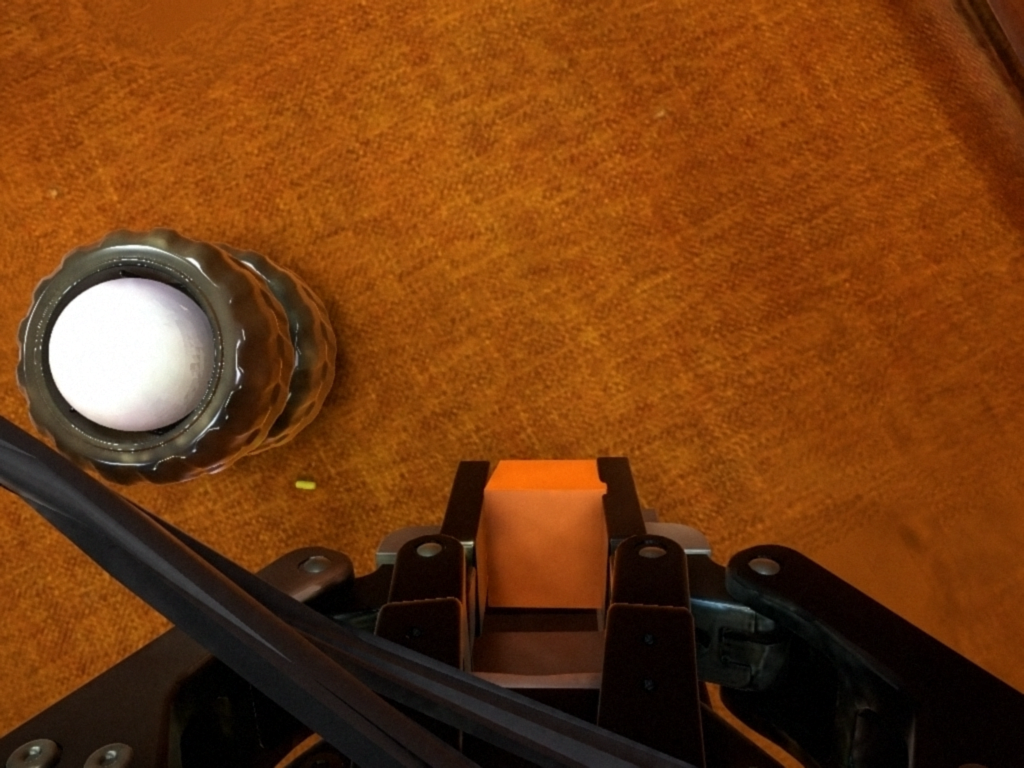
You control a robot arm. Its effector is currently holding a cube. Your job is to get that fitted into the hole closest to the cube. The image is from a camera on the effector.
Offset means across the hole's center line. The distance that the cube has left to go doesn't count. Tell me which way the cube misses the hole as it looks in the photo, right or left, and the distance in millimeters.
Right, 4.3 millimeters

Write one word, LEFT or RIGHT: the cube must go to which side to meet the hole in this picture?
LEFT

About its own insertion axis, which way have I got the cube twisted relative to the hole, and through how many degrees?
Clockwise, through 3 degrees.

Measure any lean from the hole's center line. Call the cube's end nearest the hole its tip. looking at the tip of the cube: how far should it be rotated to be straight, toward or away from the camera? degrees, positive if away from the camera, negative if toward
+9°

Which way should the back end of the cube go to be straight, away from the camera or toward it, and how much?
Toward the camera, 9 degrees.

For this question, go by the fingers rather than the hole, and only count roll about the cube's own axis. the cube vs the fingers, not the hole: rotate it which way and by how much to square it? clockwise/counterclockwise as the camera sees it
counterclockwise, 3°
